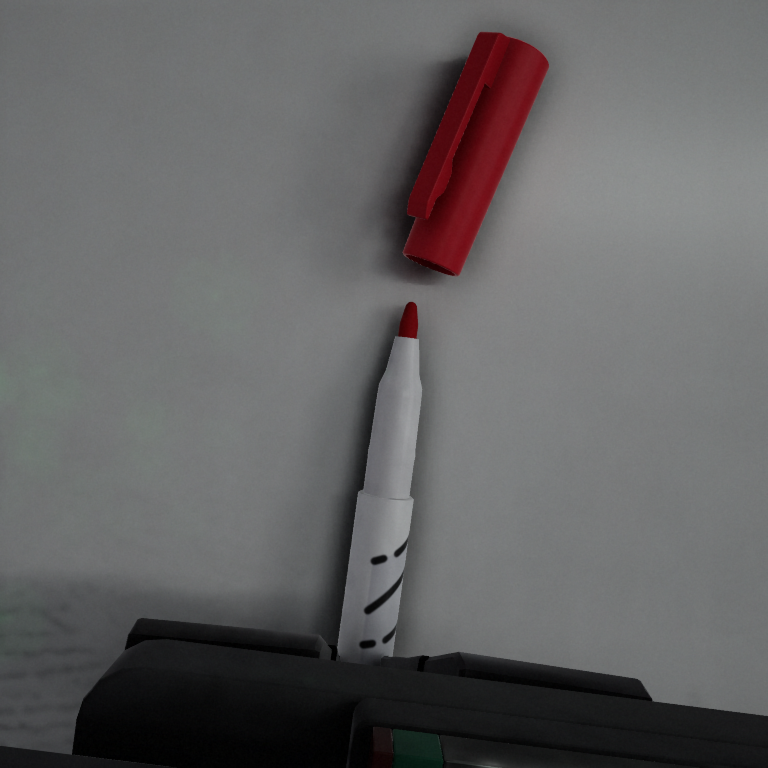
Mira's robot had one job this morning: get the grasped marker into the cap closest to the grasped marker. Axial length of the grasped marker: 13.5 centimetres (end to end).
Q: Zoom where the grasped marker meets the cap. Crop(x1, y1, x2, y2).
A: crop(260, 140, 540, 420)
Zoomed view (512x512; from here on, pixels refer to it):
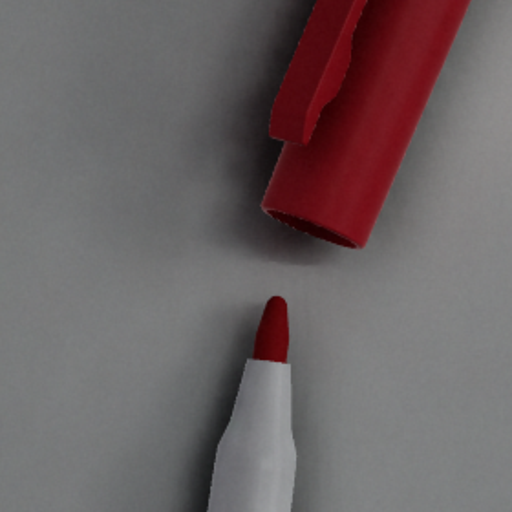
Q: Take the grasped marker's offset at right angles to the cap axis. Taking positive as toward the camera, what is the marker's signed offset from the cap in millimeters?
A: -3.1 mm
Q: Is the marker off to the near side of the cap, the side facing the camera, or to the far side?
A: far
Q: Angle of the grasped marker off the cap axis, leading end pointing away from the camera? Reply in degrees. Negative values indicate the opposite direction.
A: 2
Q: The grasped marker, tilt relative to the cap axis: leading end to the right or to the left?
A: Left
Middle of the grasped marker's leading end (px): (278, 295)
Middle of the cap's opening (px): (311, 228)
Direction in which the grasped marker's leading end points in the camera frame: [0.13, -0.99, 0.00]
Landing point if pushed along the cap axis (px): (304, 230)
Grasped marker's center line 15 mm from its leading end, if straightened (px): (220, 436)
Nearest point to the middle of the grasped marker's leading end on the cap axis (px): (284, 295)
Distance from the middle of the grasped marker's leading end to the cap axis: 3.1 mm
